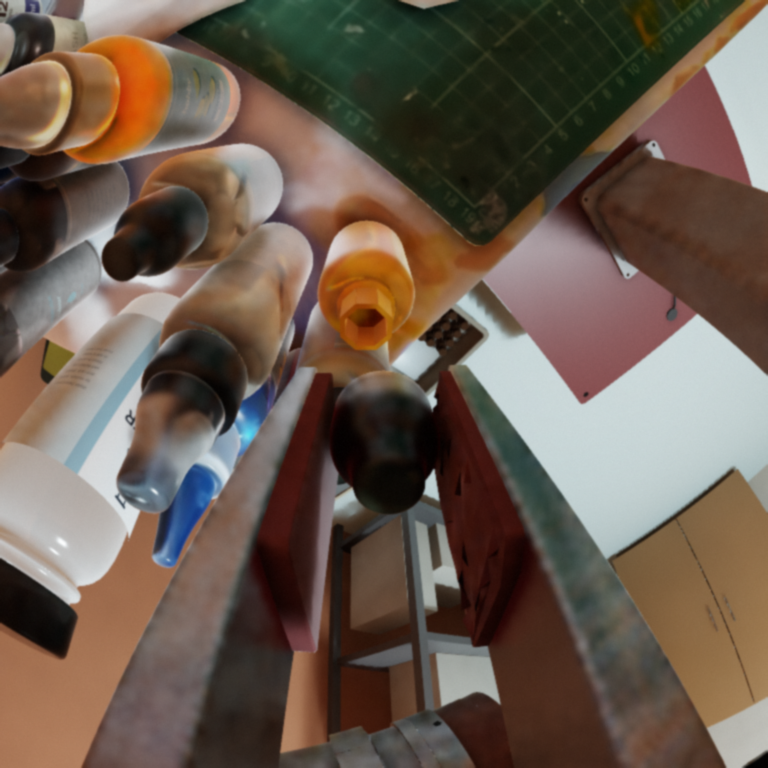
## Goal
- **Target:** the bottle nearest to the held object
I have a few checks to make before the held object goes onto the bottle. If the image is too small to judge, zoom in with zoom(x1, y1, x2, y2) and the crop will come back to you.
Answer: zoom(240, 190, 650, 600)
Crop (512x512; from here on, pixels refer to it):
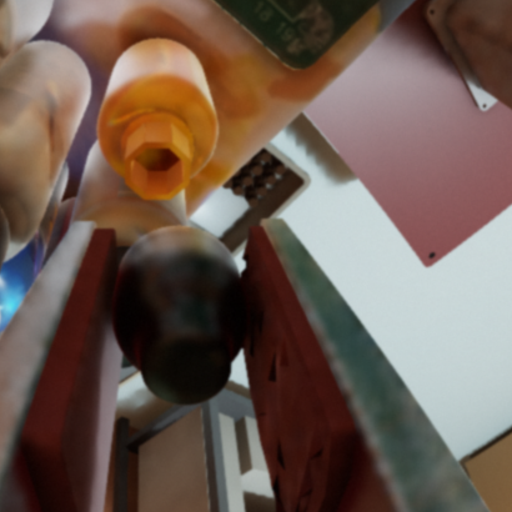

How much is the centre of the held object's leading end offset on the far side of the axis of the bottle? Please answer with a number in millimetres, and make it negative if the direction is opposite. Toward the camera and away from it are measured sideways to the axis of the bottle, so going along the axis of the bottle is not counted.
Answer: 1

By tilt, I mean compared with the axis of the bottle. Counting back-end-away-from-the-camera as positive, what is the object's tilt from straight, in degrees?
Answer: -18 degrees

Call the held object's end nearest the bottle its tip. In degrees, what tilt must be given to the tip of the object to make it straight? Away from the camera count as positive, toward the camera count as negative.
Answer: -18°
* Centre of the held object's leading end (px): [178, 283]
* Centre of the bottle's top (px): [157, 172]
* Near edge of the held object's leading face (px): [176, 224]
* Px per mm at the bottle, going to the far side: 4.1
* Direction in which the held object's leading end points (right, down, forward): [-0.03, -0.32, 0.95]
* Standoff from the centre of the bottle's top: 34 mm
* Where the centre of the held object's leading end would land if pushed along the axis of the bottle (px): [172, 177]
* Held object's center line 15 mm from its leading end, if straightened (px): [182, 356]
